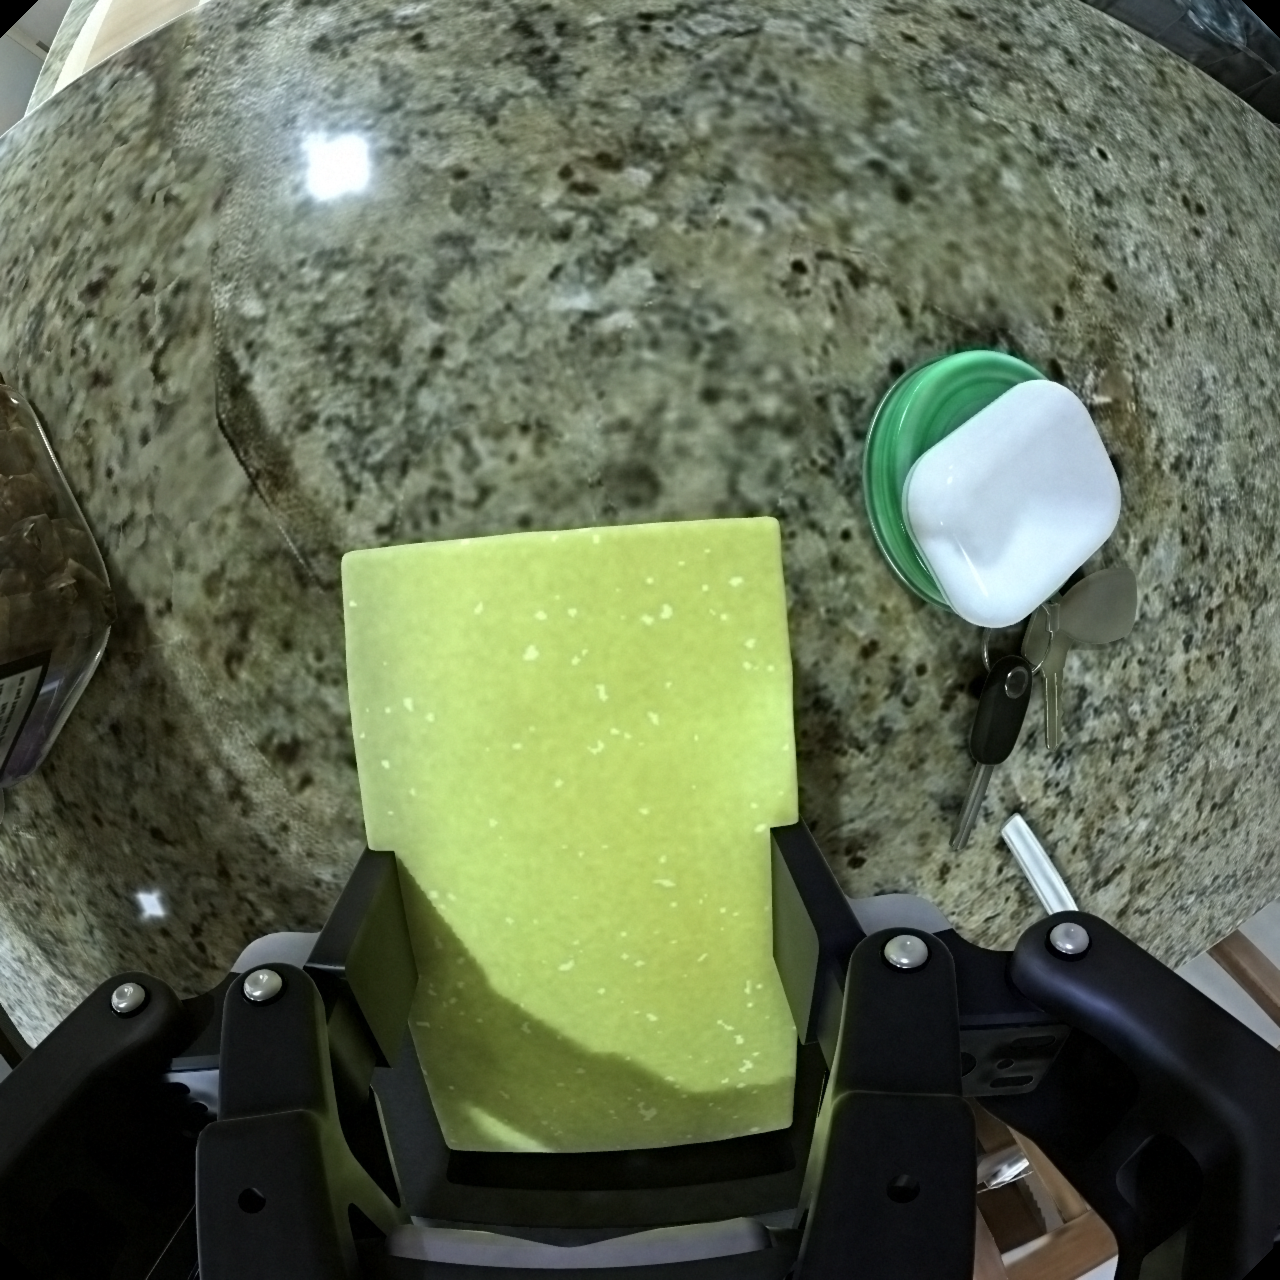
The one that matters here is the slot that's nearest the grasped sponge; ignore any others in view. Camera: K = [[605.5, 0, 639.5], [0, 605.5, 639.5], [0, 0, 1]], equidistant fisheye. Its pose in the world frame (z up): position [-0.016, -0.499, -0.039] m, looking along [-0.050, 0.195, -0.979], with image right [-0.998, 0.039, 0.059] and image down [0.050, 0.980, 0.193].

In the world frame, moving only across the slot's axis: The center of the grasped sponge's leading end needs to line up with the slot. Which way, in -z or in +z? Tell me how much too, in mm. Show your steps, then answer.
Move right ≈ -0.4 mm, along [-1.00, 0.00, -0.06]
Move away from the camera ≈ -0.3 mm, along [0.06, 0.00, -1.00]
z: -0.4 × -0.06 + -0.3 × -1.0 = 0.3 mm
So: +z, 0.3 mm
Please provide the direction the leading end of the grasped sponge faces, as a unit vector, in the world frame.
[-0.03, 0.98, 0.20]
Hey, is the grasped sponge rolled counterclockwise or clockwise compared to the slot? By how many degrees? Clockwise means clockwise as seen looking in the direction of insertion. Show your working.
Across its leading end, its midline runs from (456, 1121) to (781, 1099)
Matched to the slot, that would run from (457, 1119) to (782, 1101)
So it's rolled about 1° counterclockwise
So: Counterclockwise, 1°
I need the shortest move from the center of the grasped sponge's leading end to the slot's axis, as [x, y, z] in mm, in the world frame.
[0.4, 0.0, 0.3]
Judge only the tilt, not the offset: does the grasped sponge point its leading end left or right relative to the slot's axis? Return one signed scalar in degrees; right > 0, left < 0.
1
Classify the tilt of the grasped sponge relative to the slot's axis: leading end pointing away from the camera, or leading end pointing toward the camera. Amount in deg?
Toward, 12°
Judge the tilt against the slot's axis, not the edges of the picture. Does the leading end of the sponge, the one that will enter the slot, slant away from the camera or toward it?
toward
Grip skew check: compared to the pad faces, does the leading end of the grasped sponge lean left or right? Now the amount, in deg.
0°
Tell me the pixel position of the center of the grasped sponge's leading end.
(618, 1120)
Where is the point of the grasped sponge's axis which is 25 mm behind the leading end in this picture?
(605, 1032)
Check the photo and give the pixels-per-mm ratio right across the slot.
4.7
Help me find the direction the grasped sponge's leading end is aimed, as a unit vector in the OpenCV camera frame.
[0.08, 1.00, 0.00]
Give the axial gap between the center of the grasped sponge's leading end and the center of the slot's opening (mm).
9.3 mm
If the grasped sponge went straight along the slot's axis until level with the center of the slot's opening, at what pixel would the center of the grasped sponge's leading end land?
(620, 1142)
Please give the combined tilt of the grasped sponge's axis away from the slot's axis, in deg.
12°
